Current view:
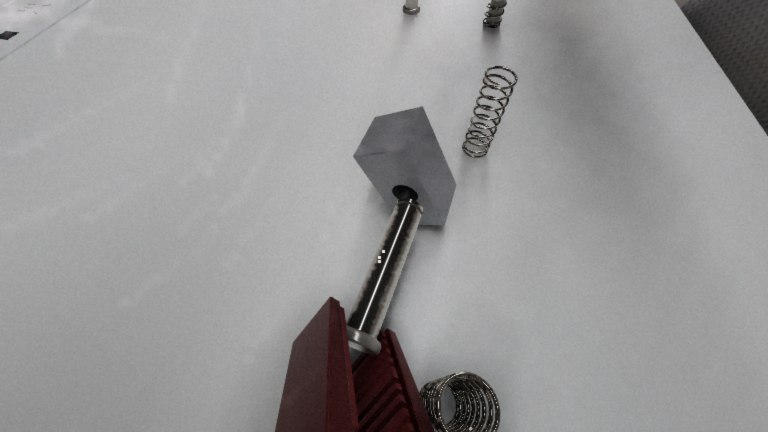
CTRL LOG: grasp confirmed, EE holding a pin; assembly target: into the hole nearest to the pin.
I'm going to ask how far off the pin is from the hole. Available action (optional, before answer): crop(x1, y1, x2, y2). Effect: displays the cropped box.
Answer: crop(320, 100, 500, 280)
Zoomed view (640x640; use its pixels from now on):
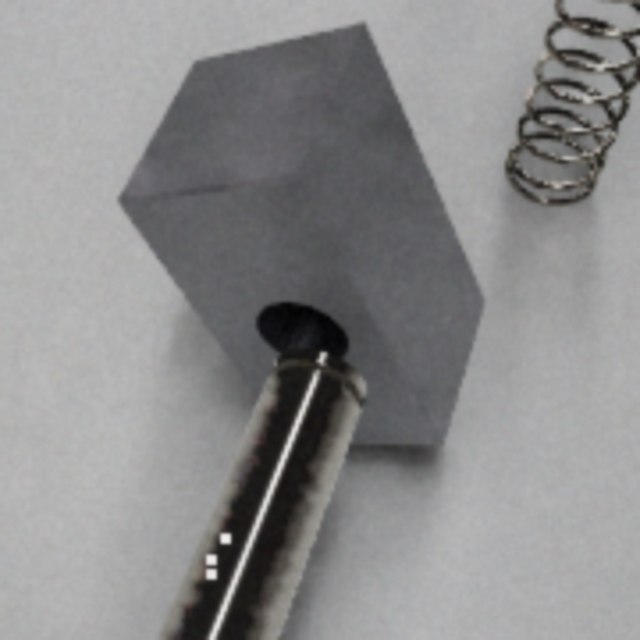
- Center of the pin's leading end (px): (320,378)
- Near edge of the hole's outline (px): (311,307)
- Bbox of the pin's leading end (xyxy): [275, 346, 367, 408]
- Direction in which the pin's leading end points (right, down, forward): [0.35, -0.79, 0.50]
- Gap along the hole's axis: 7.5 mm
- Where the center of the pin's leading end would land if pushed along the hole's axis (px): (338,331)
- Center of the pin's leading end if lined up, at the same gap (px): (283,380)

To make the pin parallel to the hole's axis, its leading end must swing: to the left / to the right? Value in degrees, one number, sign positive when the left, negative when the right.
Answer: 1

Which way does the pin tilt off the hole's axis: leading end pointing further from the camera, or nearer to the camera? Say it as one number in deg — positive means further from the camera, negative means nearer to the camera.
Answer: 1

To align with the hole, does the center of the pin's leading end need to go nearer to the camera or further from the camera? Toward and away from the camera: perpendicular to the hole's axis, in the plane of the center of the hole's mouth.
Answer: Further
